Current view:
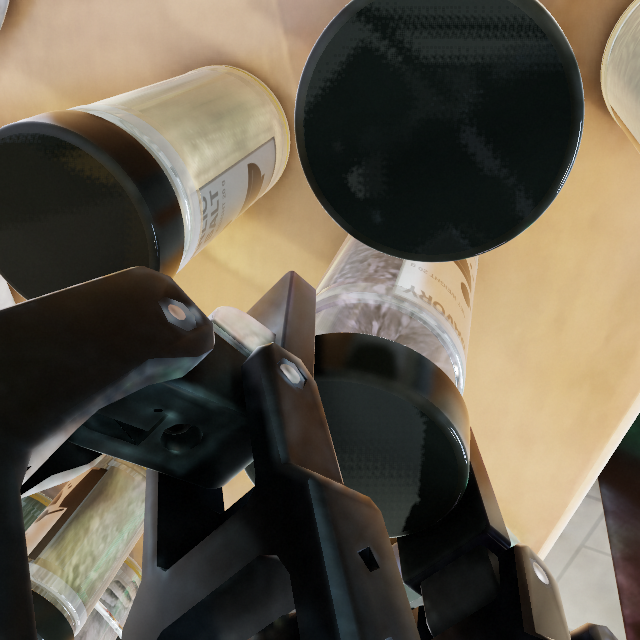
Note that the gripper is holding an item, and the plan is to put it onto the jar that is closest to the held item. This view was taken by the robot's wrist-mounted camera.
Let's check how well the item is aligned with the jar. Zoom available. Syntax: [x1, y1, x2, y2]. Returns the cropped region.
[240, 220, 590, 570]
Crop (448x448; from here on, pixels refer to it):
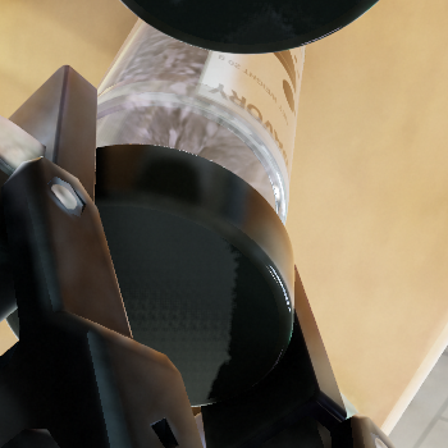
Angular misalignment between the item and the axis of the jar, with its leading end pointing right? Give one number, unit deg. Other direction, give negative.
-4
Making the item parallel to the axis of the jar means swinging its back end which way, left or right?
Left
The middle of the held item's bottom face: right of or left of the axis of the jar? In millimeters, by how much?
Right, 0.8 mm
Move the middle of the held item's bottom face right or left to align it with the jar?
Left
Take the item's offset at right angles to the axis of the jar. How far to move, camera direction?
2.2 mm away from the camera.
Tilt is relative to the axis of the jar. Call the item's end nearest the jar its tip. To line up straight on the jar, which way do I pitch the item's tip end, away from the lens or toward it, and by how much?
Away from the lens, 3°
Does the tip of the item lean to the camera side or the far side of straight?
It leans to the camera side, by 3°.
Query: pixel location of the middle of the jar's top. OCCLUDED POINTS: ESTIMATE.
[164, 202]
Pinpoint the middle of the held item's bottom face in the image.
[150, 257]
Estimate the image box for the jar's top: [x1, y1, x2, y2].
[51, 96, 285, 294]
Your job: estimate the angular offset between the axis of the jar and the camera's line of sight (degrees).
37 degrees
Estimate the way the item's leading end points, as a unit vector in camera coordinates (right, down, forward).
[0.21, -0.55, 0.81]
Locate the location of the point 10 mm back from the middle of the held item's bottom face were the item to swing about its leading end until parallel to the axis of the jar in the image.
[135, 299]
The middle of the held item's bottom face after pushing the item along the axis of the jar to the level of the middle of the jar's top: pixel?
[171, 194]
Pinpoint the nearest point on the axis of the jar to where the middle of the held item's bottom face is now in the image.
[141, 265]
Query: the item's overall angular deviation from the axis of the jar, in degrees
5 degrees
